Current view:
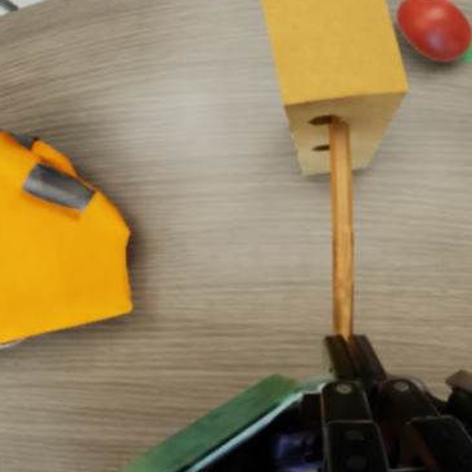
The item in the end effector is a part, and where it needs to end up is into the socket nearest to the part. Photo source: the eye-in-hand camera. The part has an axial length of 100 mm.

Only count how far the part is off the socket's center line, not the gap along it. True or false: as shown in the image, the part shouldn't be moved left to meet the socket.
False

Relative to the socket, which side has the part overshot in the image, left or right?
Right

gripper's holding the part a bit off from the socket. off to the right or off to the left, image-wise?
to the right

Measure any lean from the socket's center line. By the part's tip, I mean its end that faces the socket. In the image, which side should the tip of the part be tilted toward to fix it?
Left

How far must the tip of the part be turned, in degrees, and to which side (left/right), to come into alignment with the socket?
7 degrees, left

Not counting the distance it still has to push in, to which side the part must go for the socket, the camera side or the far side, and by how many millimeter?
To the camera side, 4 mm.

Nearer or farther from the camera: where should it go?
nearer
